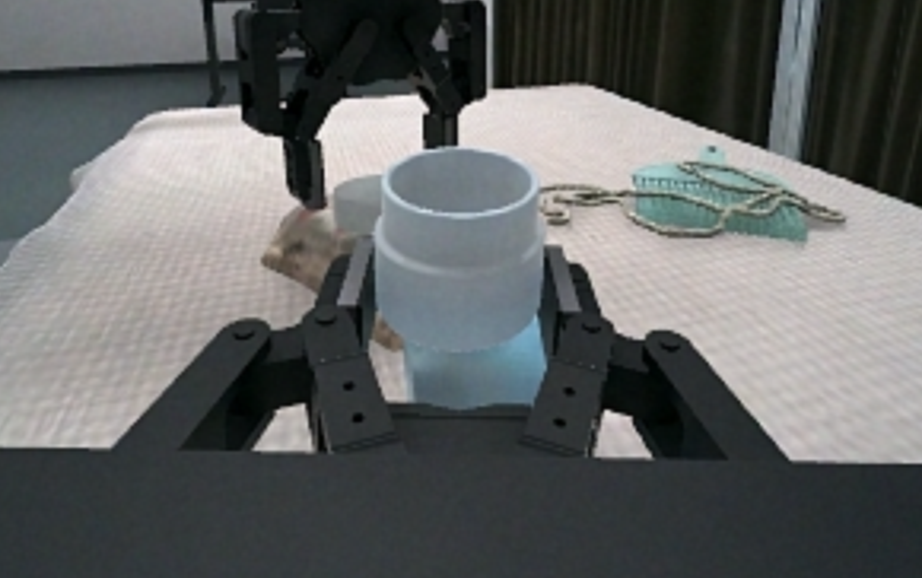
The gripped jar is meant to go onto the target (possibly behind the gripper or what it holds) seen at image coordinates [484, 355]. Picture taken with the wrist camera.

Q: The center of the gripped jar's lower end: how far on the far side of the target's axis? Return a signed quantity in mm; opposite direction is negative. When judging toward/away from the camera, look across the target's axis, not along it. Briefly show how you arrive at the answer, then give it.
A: Leading end at [458, 297], target at [484, 355]
Gap along the axis ≈ 28.4 mm
Pushed straight on, it lands at [460, 378]
Its miss has a component of 22.9 px to the near side
Scale that way ≈ 1.83 px/mm
Offset = 22.9 / 1.83 = 12.5 mm
Answer: -12.5
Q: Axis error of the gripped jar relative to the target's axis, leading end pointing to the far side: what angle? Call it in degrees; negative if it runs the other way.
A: 8
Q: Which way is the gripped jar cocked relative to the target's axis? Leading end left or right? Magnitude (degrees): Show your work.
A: Leading end at [458, 297]
30 mm back along its center line: [460, 211]
If it were straight, that would be at [457, 205]
The difference has a component of 3.2 px right
At about 3.4 px/mm, that's 3.2 / 3.4 = 0.9 mm
Its upper end leans asin(0.9 / 30) = 2° that way, so its leading end points left
Answer: Left, 2 deg
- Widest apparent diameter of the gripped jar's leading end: 163 px
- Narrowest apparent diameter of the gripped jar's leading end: 100 px
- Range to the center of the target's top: 23.3 cm
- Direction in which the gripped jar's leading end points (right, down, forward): [-0.03, 0.93, 0.36]
